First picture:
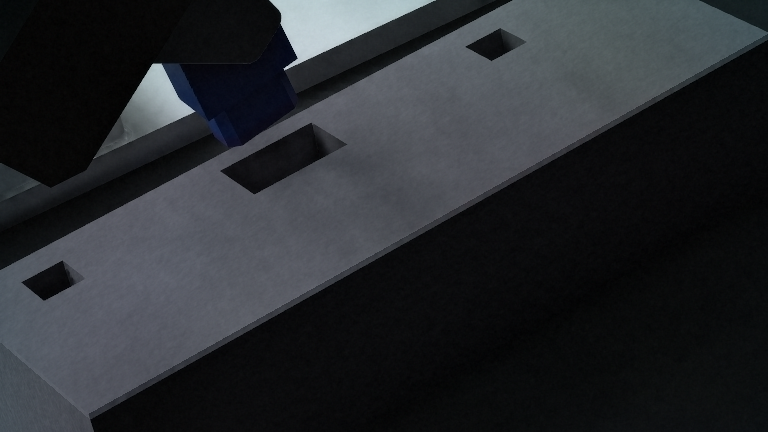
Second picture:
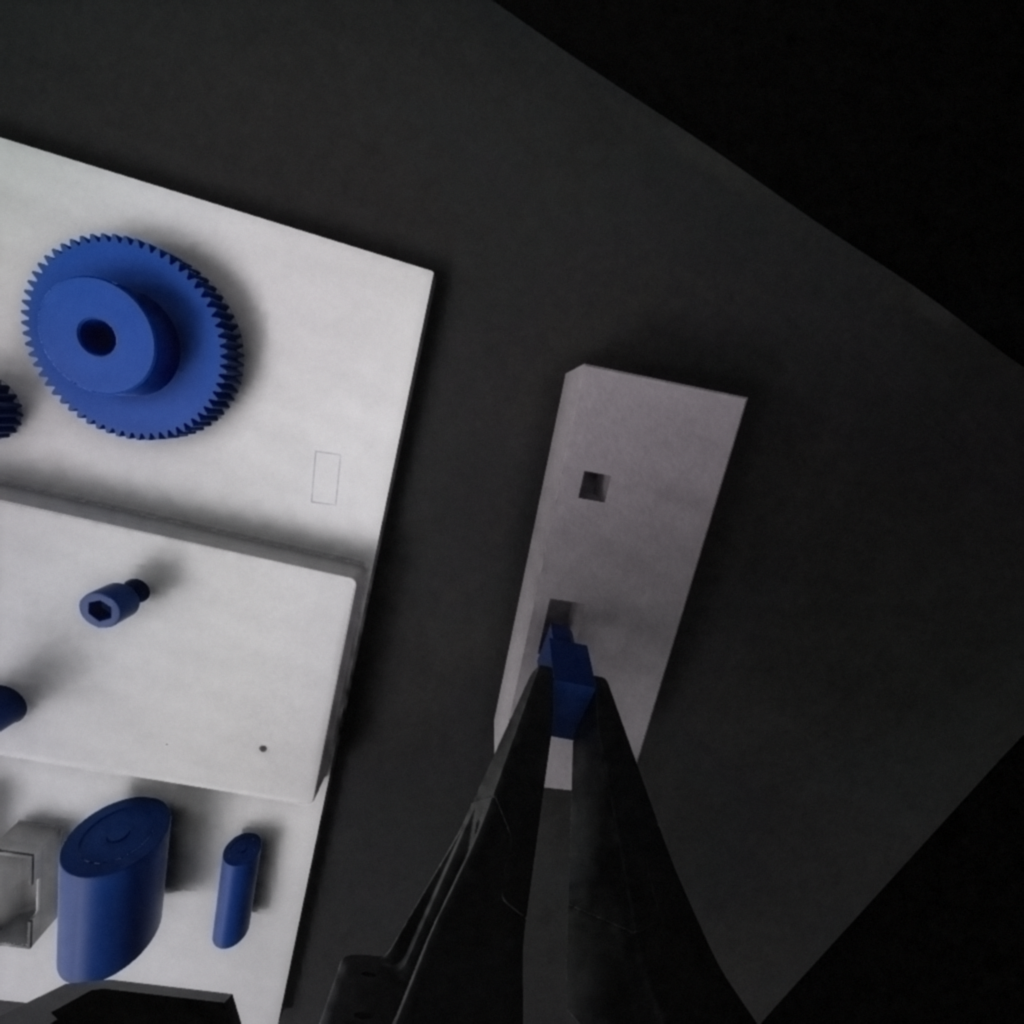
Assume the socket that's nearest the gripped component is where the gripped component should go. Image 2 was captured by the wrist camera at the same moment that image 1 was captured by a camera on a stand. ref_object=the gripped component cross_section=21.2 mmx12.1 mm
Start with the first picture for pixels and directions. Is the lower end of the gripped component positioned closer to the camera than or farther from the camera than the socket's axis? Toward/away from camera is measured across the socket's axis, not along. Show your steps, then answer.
The first picture: leading end at (258, 119), socket at (283, 157)
The second picture: leading end at (555, 644), socket at (561, 629)
Let g be the gap along the axis, d the offset away from the first picture's camera, and s the offset to the right in the first picture
s ≈ -2.8 mm
In the first picture it looks 8.3 mm out along the axis: 0.86 g + 0.52 d = 8.3
In the second picture it looks 4.1 mm out along the axis: 0.51 g - 0.7 d - 0.5 s = 4.1
Solving: g = 8.3 mm, d = 2.2 mm
Final answer: farther

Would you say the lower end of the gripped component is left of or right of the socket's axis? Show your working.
Leading end at (258, 119), socket at (283, 157)
Gap along the axis ≈ 8.3 mm
Pushed straight in, it lands at (268, 155)
Its miss has a component of 14.2 px left
Scale that way ≈ 5.17 px/mm
Offset = 14.2 / 5.17 = 2.7 mm
Final answer: left

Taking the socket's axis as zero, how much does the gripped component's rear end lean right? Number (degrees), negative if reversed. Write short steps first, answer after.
Leading end at (258, 119)
10 mm back along its center line: (239, 80)
If it were straight, that would be at (247, 75)
The difference has a component of 9.4 px left
At about 5.27 px/mm, that's 9.4 / 5.27 = 1.8 mm
Its rear end leans asin(1.8 / 10) = 10° that way, so its leading end points right
Final answer: -10

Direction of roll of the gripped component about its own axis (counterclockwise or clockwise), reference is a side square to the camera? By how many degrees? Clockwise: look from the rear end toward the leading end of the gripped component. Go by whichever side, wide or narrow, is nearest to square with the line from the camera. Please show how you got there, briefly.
Across its leading end, its midline runs from (224, 144) to (293, 95)
Square to the camera, that would run from (219, 139) to (298, 100)
So it's rolled about 16° counterclockwise
Final answer: 16° counterclockwise

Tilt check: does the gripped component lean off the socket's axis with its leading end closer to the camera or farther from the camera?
farther

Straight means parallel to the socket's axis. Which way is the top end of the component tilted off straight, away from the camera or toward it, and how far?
Toward the camera, 4 degrees

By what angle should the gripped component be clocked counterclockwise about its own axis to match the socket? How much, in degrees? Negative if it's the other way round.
3
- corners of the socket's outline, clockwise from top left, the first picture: (219, 171), (311, 122), (347, 144), (254, 194)
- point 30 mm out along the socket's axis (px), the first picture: (249, 24)
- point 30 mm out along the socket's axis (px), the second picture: (578, 682)
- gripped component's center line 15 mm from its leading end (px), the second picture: (559, 678)
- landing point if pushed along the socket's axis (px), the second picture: (551, 631)

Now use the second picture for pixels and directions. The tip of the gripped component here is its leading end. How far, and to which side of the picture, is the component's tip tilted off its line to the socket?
6° to the right

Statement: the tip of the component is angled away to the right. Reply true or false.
true
